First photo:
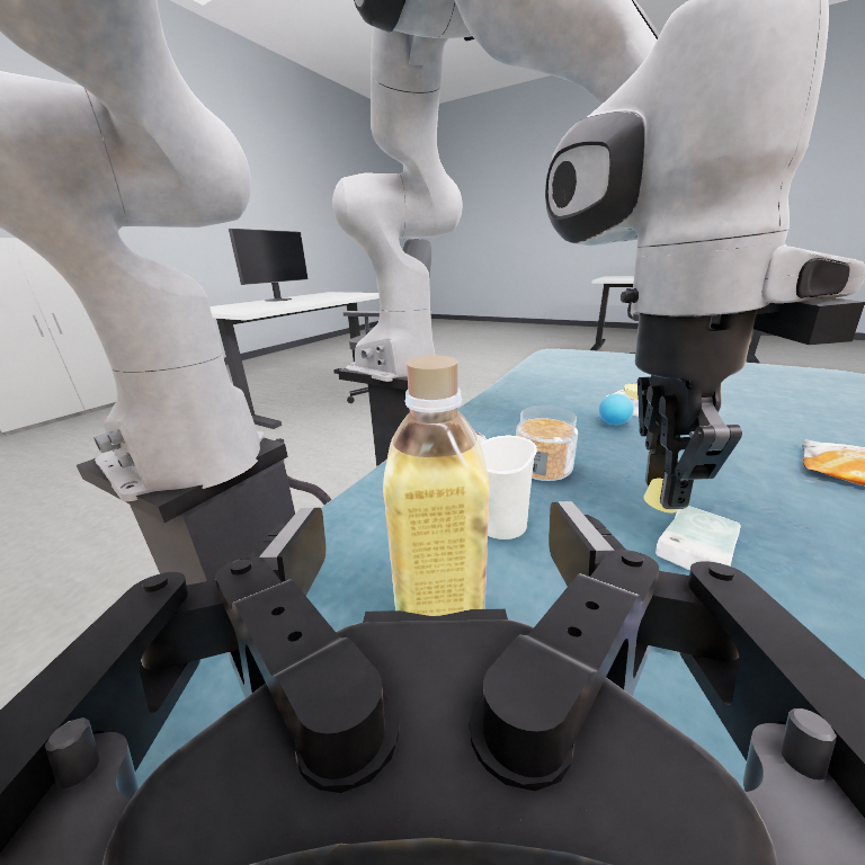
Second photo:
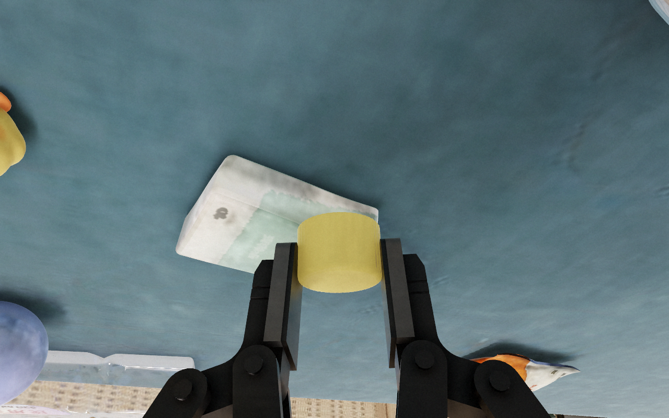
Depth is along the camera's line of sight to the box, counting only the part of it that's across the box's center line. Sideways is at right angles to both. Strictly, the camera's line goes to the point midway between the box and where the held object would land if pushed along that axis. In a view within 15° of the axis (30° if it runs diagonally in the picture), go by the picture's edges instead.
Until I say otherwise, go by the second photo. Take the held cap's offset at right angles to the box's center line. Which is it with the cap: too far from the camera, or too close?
Too close to the camera, 29.4 mm.

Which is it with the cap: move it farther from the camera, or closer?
Move it farther from the camera, 29.4 mm.

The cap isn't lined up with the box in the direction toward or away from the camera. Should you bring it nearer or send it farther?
Farther

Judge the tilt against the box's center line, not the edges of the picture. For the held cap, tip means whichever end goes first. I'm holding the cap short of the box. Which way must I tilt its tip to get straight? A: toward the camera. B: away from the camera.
B

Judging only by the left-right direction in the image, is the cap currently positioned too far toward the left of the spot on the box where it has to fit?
No

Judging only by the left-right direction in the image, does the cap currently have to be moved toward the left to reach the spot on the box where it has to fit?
Yes

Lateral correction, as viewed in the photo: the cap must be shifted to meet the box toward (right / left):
Left
